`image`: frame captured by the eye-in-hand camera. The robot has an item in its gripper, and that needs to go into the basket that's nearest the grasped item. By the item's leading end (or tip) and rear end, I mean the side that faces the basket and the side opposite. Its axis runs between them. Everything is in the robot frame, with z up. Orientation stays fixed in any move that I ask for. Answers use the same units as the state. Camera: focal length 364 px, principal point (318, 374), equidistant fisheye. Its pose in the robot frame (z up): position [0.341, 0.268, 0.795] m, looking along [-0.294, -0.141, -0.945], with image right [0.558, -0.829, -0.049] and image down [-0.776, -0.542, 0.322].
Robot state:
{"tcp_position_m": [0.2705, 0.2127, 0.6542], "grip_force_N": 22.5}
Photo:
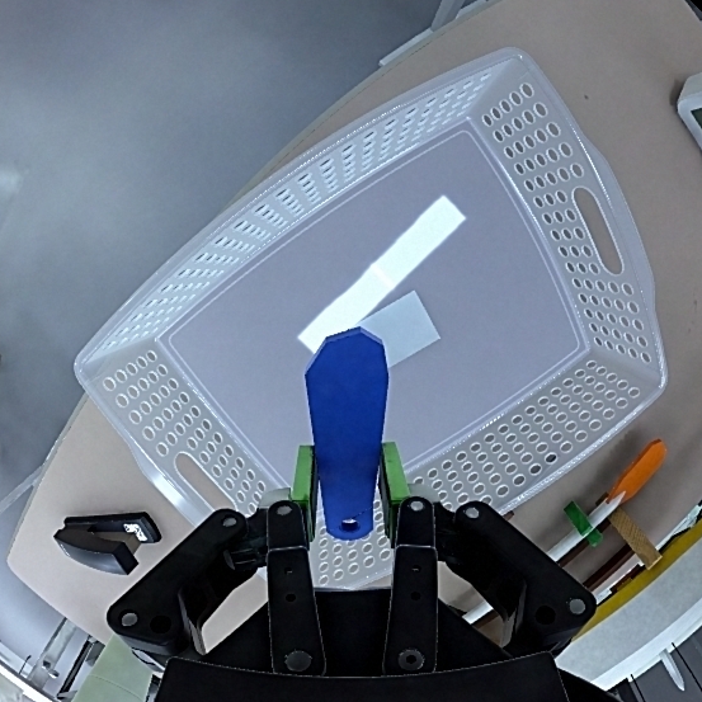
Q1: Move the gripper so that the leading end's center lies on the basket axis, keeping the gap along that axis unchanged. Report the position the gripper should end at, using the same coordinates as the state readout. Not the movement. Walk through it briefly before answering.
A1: Now at [0.2705, 0.2127, 0.6542]
Move by [0.0395, -0.0050, 0.0000]
x: 0.2705 + 0.0395 = 0.3100
y: 0.2127 - 0.0050 = 0.2077
z: 0.6542 + 0.0000 = 0.6542
=> [0.3100, 0.2077, 0.6542]
